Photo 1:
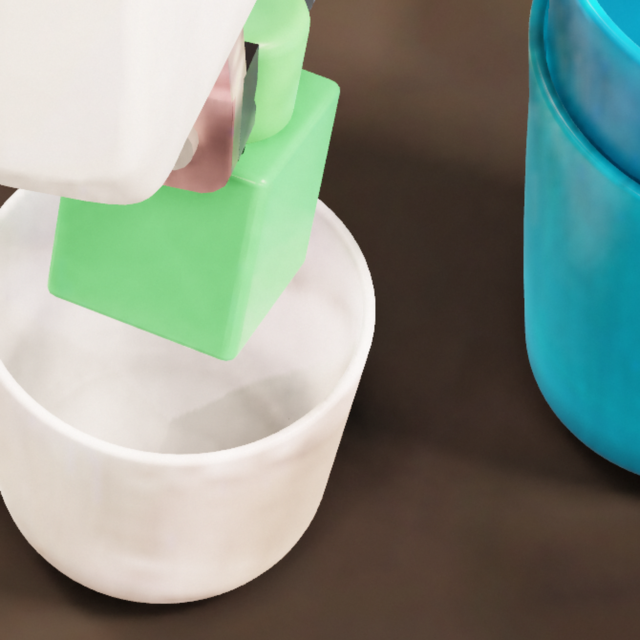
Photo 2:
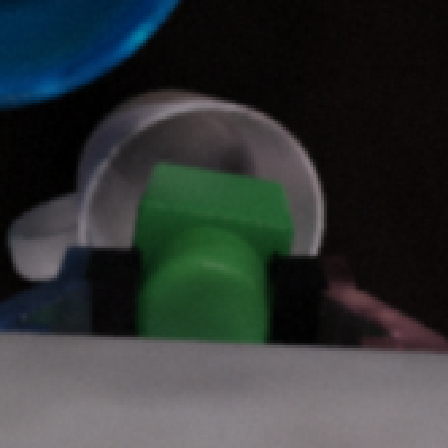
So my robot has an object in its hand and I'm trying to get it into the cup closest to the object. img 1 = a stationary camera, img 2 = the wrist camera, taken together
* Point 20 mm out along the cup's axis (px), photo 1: [179, 218]
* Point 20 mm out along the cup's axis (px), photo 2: [224, 255]
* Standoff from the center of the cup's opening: 5.2 mm
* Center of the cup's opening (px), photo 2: [203, 227]
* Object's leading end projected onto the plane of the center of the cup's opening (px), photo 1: [175, 297]
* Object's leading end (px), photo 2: [208, 233]
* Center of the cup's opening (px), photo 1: [173, 296]
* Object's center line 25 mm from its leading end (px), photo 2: [205, 268]
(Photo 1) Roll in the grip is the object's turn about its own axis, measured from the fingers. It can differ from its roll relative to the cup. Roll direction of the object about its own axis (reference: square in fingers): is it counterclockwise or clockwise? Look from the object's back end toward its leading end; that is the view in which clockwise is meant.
Clockwise
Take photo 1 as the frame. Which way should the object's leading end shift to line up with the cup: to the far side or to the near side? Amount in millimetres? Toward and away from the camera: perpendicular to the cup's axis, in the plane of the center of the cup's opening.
0.2 mm to the far side
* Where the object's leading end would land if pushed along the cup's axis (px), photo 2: [203, 226]
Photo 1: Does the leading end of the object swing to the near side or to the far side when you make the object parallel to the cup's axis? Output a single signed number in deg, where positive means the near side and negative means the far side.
-15
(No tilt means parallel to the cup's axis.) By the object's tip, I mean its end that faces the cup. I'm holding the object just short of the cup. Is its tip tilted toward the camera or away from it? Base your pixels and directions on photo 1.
Toward the camera.
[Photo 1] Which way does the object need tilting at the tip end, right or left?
Right
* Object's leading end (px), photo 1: [177, 278]
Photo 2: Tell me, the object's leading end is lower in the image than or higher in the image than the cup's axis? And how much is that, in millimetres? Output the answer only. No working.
0.4 mm higher
